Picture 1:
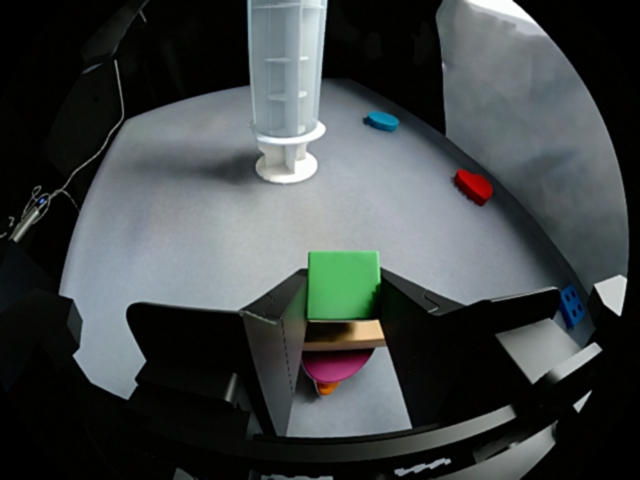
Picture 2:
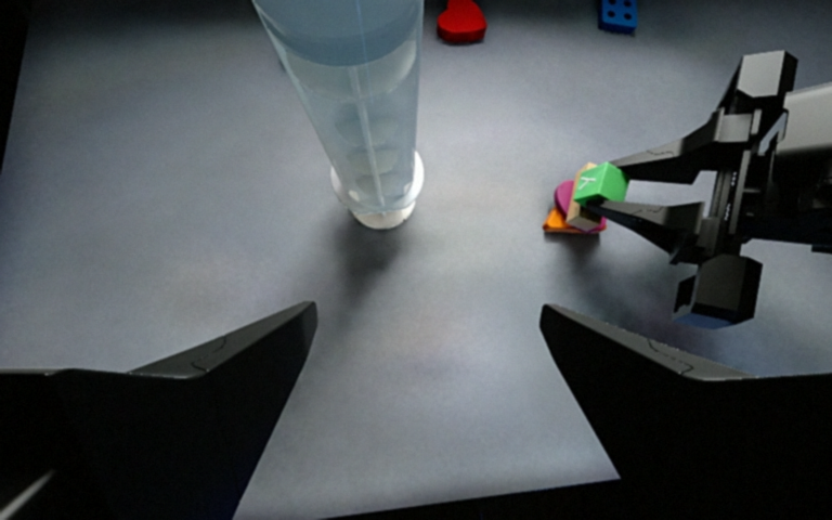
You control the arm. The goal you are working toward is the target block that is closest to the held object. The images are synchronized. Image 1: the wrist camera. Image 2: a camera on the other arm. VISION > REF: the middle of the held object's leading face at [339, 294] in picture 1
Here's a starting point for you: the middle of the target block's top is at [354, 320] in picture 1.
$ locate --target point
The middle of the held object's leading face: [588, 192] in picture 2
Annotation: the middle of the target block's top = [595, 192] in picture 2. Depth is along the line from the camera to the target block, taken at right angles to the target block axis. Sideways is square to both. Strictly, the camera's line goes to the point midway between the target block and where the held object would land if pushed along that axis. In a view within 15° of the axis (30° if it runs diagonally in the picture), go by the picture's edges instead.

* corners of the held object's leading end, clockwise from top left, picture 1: [311, 266], [368, 266], [370, 321], [309, 321]
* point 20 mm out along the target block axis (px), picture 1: [362, 305]
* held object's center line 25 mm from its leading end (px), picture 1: [343, 285]
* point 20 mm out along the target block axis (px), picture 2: [609, 182]
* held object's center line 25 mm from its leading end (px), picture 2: [614, 185]
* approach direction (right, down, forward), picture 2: [-0.03, 0.20, 0.98]
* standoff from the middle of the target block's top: 0.90 cm
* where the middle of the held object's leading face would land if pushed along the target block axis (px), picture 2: [582, 196]
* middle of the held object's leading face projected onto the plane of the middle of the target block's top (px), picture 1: [337, 301]
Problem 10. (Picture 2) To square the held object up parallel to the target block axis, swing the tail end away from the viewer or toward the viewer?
toward
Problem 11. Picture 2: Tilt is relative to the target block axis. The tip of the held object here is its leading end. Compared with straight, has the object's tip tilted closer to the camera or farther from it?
Closer to the camera.
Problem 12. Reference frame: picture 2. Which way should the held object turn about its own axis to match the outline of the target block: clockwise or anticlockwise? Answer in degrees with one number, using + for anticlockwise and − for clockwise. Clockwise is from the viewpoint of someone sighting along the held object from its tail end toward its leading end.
1.9
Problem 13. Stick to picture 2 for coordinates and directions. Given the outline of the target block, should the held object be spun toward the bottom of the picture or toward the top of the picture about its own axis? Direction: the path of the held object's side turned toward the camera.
down
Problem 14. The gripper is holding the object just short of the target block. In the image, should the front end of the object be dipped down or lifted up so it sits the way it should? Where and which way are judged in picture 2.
down
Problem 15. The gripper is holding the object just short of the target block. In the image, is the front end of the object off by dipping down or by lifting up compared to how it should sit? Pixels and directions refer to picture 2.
up
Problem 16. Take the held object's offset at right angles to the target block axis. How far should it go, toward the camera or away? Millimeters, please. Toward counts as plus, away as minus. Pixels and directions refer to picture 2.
-13.2 mm
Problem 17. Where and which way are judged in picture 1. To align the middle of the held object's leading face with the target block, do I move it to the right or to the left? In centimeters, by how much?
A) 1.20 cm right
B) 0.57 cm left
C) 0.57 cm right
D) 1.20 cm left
A
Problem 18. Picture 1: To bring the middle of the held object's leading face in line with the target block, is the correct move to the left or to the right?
right
